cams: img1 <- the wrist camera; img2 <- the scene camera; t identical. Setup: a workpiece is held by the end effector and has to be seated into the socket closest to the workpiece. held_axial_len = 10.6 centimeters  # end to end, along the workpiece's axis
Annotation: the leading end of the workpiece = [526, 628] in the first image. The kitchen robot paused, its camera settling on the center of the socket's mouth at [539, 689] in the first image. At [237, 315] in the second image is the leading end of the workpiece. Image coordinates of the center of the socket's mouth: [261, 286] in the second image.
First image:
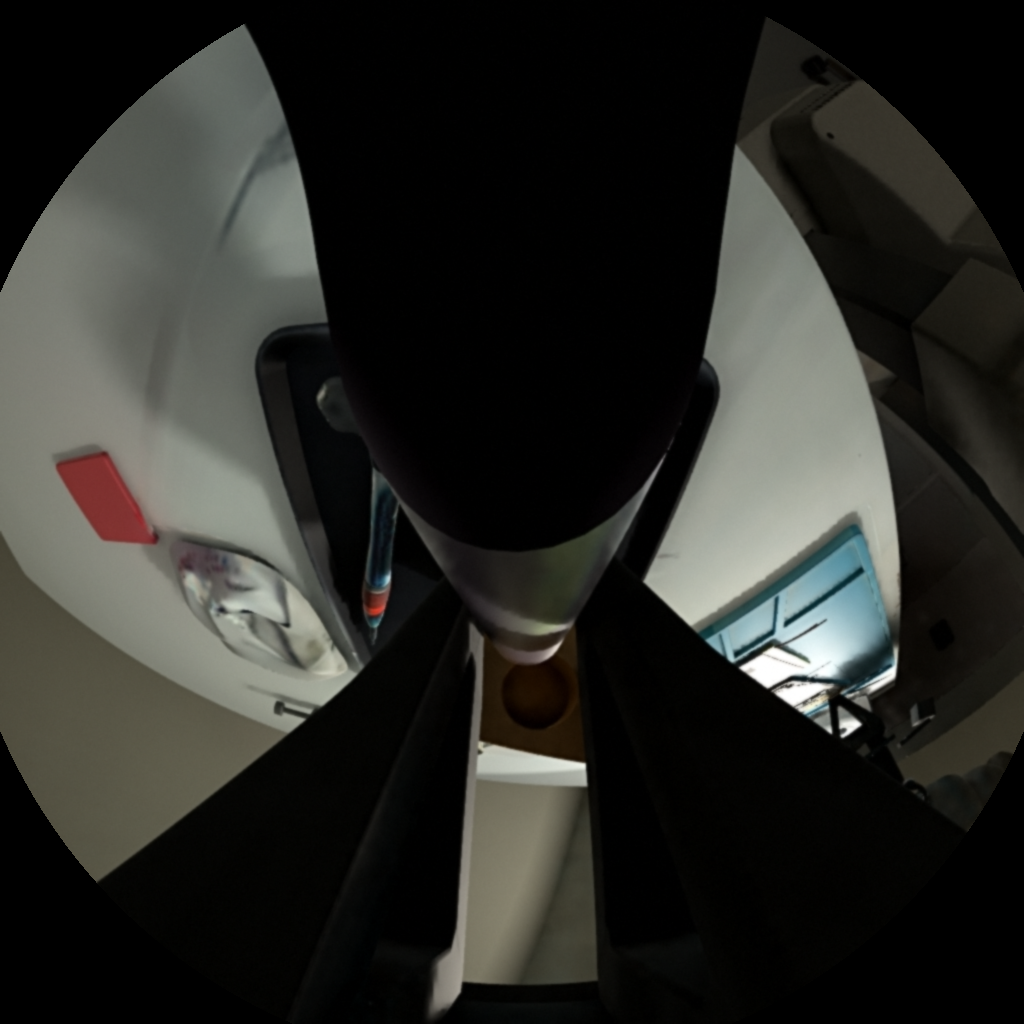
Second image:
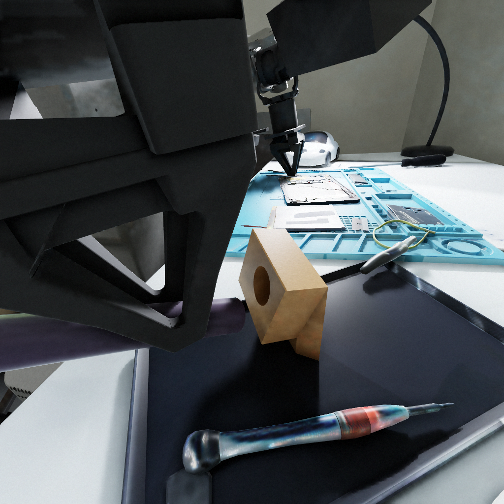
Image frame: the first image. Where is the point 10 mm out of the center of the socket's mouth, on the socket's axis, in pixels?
[545, 683]
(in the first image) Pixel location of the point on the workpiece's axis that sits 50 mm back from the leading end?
[525, 551]
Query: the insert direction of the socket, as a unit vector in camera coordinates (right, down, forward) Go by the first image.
[-0.09, 0.56, 0.82]
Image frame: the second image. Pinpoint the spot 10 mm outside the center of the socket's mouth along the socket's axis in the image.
[243, 287]
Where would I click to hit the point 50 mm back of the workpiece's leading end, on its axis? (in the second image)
[123, 329]
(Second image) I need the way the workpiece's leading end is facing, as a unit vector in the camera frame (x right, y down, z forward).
[0.85, 0.04, 0.53]
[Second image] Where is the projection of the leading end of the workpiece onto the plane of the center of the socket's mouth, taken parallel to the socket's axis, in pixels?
[260, 312]
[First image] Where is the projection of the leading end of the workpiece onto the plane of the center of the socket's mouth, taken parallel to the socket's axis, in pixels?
[520, 642]
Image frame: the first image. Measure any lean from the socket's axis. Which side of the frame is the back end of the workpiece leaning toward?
Left
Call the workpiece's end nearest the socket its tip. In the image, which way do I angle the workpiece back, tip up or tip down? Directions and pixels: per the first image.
Tip down
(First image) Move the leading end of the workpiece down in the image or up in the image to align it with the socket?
down
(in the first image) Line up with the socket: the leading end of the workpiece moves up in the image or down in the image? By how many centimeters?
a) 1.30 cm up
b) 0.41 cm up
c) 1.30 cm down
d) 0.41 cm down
c
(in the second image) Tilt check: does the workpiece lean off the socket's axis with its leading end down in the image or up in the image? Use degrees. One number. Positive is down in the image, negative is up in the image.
1
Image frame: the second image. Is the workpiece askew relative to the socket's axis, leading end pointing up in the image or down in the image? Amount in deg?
down, 1 degree
